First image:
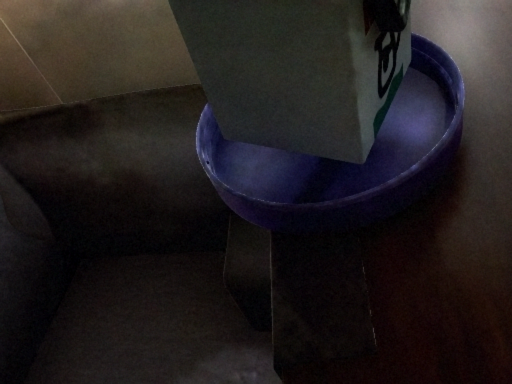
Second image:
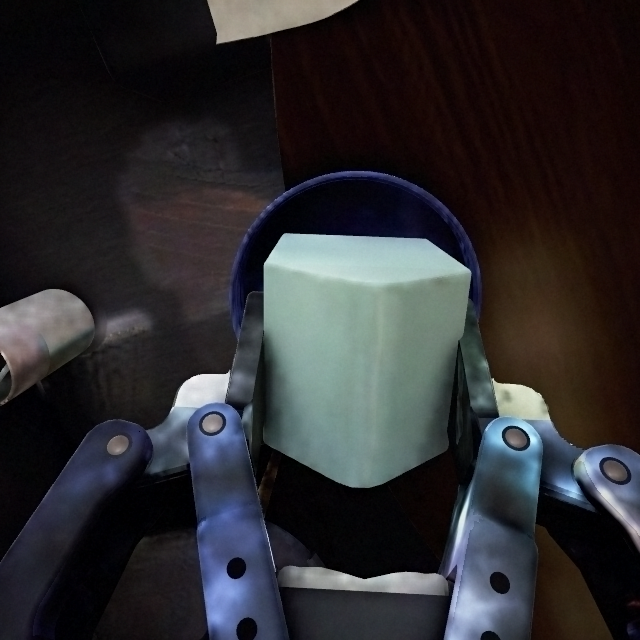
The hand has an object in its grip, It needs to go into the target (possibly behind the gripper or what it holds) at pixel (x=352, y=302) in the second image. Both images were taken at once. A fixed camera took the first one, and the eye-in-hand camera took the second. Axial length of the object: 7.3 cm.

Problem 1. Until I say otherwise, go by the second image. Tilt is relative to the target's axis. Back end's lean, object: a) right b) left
a

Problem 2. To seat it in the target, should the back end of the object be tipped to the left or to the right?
left

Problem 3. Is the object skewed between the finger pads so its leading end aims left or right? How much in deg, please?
1.2° left

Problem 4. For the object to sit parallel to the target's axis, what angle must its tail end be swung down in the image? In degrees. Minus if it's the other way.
-0.3
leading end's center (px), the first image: (318, 100)
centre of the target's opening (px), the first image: (321, 104)
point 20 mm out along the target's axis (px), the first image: (309, 57)
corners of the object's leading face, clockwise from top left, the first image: (282, 48), (412, 60), (364, 166), (223, 140)
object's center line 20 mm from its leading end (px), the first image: (308, 53)
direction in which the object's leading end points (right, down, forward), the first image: [0.24, 0.62, 0.75]
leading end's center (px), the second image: (350, 304)
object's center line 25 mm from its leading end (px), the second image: (354, 326)
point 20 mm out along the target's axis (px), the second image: (352, 318)
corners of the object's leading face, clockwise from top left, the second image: (282, 232), (427, 238), (413, 371), (280, 365)
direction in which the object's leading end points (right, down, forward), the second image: [0.02, -0.30, 0.95]
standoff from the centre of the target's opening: 2.1 mm
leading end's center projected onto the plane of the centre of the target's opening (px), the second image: (350, 303)
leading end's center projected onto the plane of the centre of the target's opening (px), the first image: (319, 104)

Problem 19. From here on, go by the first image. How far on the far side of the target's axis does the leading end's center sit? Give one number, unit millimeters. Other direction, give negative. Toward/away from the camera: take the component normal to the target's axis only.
0.1
